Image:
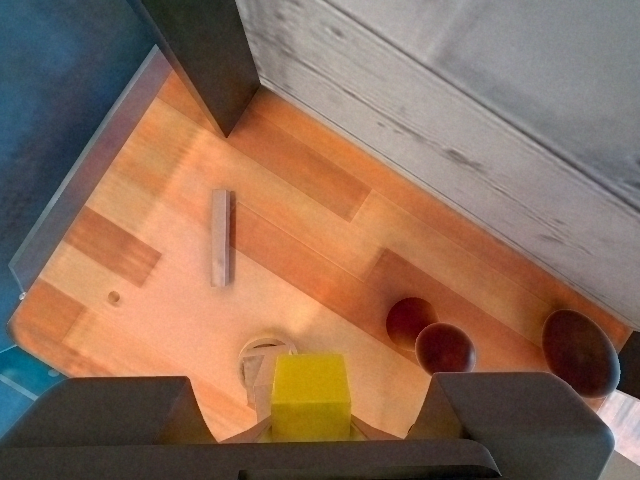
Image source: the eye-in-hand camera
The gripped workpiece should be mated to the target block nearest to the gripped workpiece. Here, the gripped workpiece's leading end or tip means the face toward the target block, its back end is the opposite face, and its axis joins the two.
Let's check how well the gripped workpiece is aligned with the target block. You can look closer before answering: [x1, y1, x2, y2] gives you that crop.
[210, 280, 410, 480]
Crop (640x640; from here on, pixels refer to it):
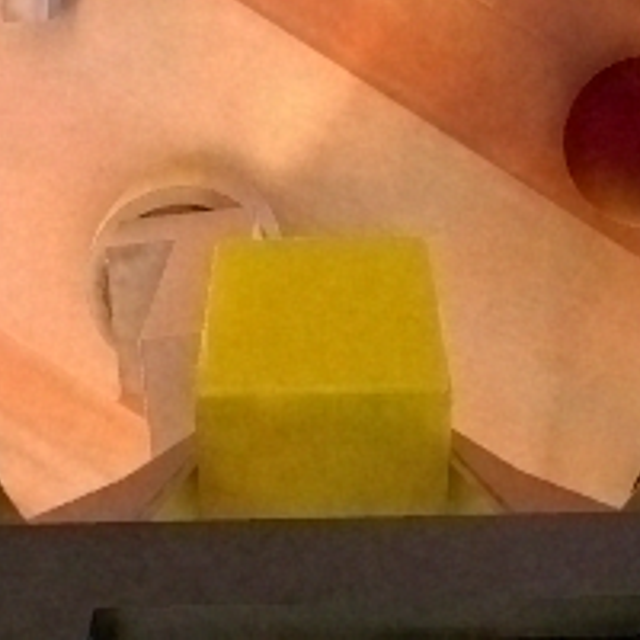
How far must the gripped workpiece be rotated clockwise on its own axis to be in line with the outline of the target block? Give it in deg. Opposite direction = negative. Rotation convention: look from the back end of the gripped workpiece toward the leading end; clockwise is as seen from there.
-6
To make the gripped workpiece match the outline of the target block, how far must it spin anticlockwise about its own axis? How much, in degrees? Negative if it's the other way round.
6
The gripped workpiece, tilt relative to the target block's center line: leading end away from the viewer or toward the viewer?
Toward
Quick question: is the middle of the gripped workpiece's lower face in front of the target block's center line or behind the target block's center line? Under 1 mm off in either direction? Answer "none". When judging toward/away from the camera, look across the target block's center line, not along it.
In front
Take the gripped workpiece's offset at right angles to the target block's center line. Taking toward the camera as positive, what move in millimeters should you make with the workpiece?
-10.2 mm
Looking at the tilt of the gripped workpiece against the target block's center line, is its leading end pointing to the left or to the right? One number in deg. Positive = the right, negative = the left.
-2
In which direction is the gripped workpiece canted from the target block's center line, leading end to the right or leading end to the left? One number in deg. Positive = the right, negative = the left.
-2
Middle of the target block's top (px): [194, 427]
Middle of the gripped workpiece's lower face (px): [322, 411]
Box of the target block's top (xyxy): [133, 325, 255, 528]
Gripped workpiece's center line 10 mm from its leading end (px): [323, 469]
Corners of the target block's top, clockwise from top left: [133, 338], [234, 325], [255, 515], [155, 528]
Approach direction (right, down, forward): [-0.03, -0.02, 1.00]
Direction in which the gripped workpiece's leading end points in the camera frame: [-0.03, -0.29, 0.96]
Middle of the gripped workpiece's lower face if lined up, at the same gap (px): [185, 470]
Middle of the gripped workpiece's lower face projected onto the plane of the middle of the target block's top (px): [322, 372]
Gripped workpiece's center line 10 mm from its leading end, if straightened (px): [323, 451]
